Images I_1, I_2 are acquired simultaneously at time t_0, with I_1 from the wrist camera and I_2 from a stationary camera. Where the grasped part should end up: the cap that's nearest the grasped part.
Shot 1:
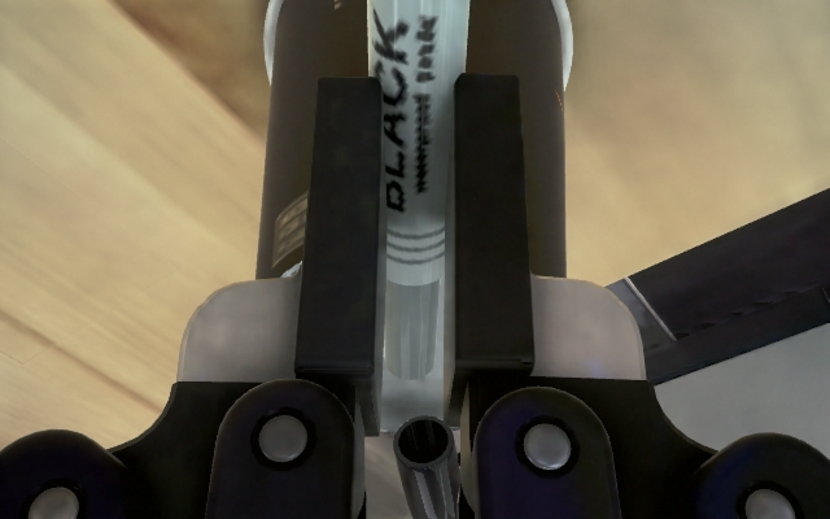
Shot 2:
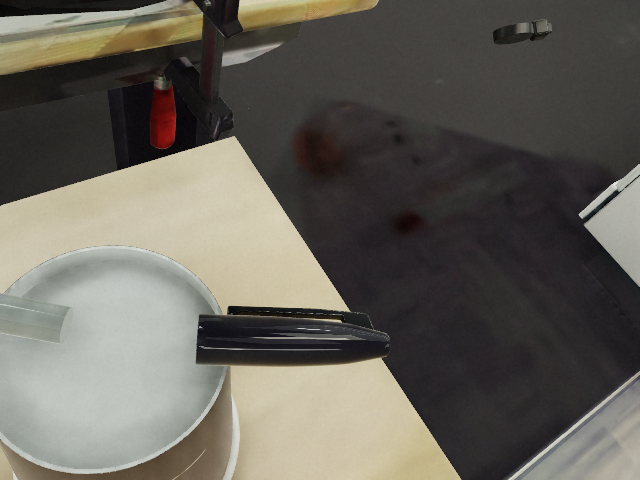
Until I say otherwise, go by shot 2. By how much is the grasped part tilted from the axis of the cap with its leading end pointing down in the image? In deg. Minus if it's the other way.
9
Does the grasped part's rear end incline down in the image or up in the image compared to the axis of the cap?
Up
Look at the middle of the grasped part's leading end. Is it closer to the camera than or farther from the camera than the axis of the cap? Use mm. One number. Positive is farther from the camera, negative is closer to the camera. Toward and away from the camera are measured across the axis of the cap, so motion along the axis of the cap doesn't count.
-2.2
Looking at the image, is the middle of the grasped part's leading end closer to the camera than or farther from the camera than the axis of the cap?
Closer
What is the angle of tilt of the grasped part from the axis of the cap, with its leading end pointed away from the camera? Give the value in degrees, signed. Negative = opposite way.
0
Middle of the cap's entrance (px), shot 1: (423, 440)
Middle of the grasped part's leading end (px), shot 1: (409, 358)
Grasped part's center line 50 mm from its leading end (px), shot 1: (415, 131)
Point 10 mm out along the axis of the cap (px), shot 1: (417, 412)
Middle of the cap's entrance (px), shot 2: (196, 339)
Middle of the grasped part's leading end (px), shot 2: (66, 325)
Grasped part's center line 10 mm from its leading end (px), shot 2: (22, 317)
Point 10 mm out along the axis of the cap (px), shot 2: (156, 338)
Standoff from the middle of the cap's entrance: 30.6 mm
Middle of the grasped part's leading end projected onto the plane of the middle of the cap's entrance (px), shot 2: (197, 329)
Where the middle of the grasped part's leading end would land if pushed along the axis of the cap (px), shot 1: (429, 452)
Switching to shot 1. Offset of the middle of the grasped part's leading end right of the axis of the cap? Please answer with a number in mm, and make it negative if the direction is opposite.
0.8
